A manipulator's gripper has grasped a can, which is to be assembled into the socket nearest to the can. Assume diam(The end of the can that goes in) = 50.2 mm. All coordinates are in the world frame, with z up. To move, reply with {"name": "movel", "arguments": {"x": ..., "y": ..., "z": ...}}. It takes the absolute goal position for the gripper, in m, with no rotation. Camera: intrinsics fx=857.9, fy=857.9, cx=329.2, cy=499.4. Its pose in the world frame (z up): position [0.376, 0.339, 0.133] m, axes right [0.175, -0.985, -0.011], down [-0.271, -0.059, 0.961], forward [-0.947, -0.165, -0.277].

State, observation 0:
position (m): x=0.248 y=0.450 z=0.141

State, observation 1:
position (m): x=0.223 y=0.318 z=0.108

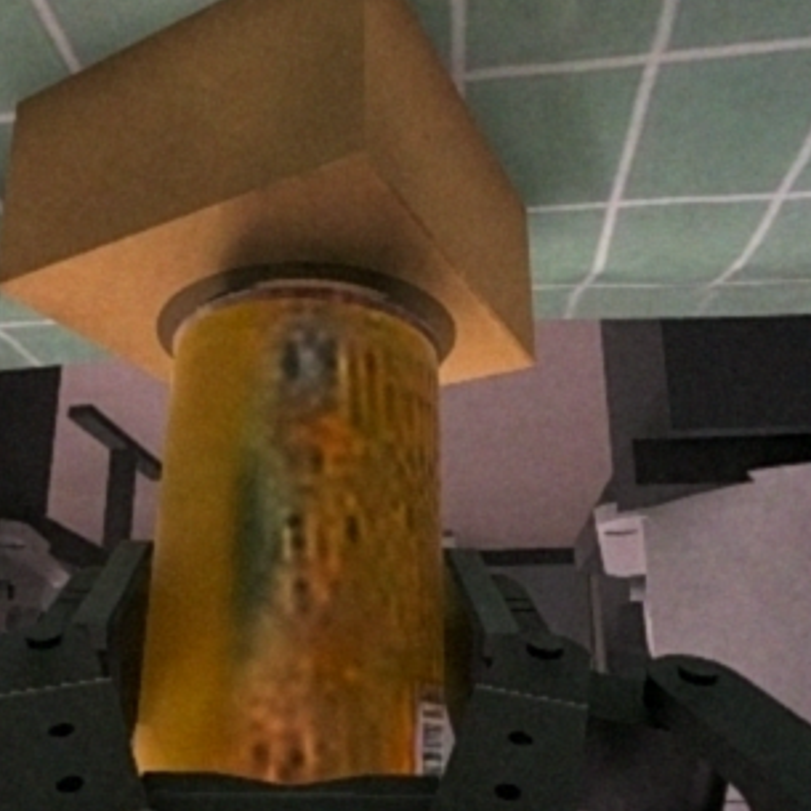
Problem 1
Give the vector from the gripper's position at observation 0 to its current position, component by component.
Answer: x=-0.025 y=-0.132 z=-0.033
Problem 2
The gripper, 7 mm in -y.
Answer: {"name": "movel", "arguments": {"x": 0.223, "y": 0.311, "z": 0.108}}
